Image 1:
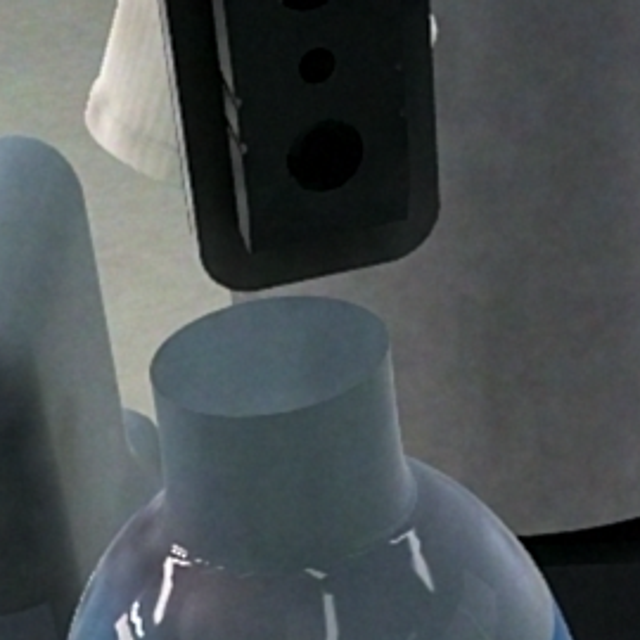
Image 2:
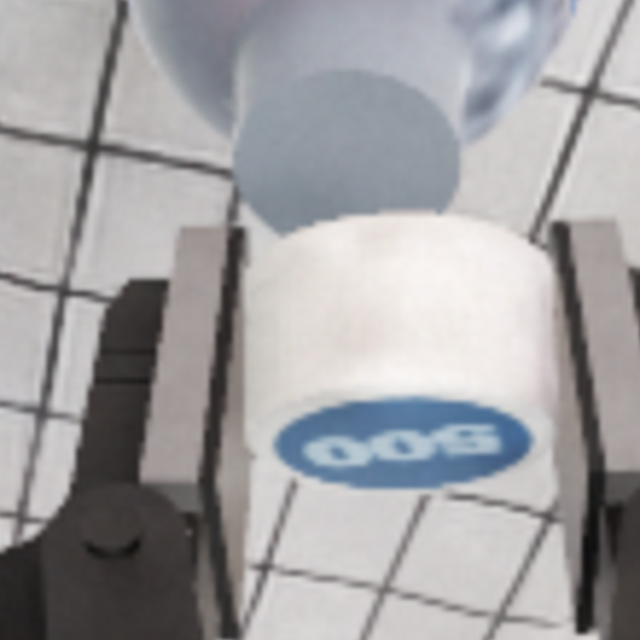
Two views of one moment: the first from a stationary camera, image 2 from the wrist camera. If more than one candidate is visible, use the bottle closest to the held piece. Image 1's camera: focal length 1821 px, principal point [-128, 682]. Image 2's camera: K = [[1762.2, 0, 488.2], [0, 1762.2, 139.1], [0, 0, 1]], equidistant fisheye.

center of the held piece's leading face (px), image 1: [234, 151]
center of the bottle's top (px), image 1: [267, 353]
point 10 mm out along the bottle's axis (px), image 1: [256, 267]
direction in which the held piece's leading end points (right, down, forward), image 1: [-0.17, 0.79, 0.59]
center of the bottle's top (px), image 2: [347, 165]
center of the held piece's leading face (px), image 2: [399, 286]
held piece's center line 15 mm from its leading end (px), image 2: [402, 426]
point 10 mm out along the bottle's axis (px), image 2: [346, 222]
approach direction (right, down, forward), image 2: [-0.05, -0.58, 0.81]
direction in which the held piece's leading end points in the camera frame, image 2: [-0.05, -0.86, 0.51]
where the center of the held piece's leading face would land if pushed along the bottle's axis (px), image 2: [396, 163]
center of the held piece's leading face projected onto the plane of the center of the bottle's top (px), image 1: [257, 330]
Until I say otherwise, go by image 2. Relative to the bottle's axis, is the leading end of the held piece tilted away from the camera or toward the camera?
toward
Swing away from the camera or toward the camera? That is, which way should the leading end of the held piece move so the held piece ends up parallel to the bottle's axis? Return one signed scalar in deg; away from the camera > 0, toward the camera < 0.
24
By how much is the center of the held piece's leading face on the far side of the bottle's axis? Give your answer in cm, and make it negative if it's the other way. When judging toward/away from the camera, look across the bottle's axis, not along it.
0.0
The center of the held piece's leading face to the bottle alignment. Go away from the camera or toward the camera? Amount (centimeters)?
0.0 cm
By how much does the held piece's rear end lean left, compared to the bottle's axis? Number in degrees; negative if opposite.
-1
